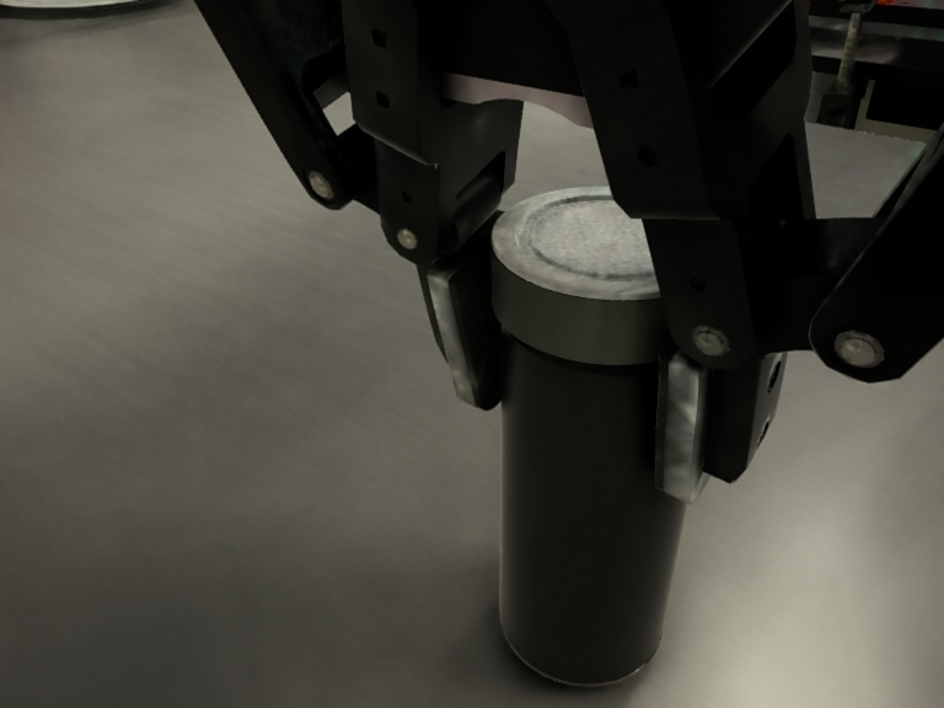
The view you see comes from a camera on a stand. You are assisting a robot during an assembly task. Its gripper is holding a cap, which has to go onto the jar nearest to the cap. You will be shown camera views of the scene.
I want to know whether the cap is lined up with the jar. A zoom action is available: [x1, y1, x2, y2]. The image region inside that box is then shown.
[390, 100, 790, 500]
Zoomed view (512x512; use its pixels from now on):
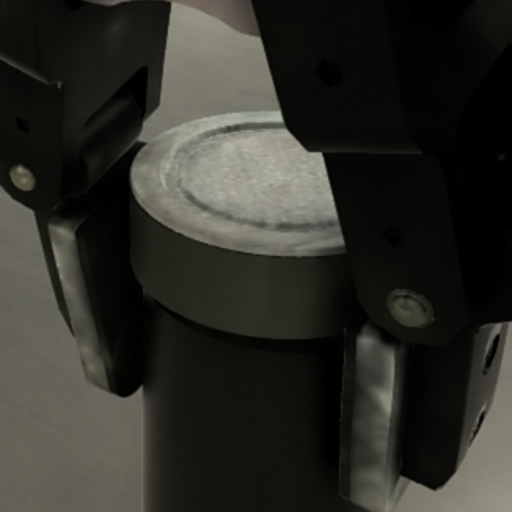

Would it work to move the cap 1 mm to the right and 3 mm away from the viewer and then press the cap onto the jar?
Yes. It's already straight, so go ahead.

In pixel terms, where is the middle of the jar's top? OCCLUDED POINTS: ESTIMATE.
(281,270)

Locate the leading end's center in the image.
(274,254)

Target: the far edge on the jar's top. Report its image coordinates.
(287,205)

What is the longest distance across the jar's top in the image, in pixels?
282 px

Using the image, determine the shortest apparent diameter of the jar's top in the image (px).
146 px

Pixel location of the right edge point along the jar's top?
(426,282)

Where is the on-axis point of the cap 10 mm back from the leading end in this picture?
(280,190)

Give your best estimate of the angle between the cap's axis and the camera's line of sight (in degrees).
59.2°

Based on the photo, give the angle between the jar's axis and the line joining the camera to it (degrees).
58.9°

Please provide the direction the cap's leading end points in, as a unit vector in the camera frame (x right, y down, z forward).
[0.02, 0.82, 0.57]

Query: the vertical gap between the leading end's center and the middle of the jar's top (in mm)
5 mm

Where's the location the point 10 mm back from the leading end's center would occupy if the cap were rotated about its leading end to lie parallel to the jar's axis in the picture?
(280,189)

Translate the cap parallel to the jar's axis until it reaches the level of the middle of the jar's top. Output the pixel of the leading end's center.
(272,281)

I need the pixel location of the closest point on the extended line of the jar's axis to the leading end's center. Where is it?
(284,243)
